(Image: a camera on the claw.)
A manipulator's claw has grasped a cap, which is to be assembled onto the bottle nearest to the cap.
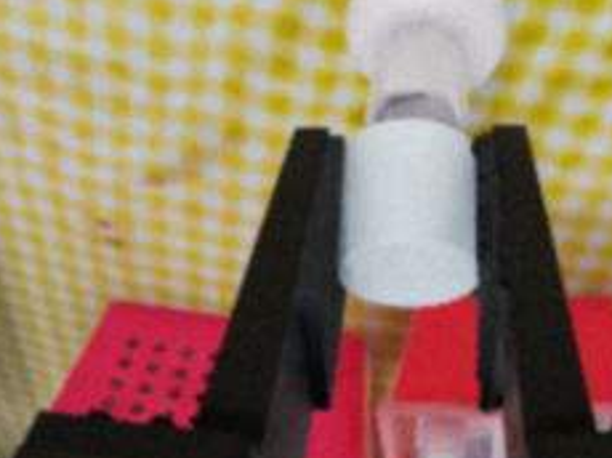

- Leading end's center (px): (410, 158)
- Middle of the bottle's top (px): (416, 123)
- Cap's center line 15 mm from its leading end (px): (409, 225)
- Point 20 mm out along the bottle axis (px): (408, 196)
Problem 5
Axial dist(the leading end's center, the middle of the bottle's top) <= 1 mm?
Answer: No
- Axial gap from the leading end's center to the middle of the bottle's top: 10.2 mm
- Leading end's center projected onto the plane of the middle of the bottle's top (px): (414, 123)
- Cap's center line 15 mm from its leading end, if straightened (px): (404, 216)
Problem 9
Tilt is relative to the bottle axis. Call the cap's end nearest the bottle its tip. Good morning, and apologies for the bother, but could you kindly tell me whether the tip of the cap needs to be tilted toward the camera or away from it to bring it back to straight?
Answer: Away
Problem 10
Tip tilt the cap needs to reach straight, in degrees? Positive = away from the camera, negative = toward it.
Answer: +10°
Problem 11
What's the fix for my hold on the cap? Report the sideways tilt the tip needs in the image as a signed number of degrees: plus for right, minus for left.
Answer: 5°
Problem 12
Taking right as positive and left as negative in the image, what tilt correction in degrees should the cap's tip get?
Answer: 5°
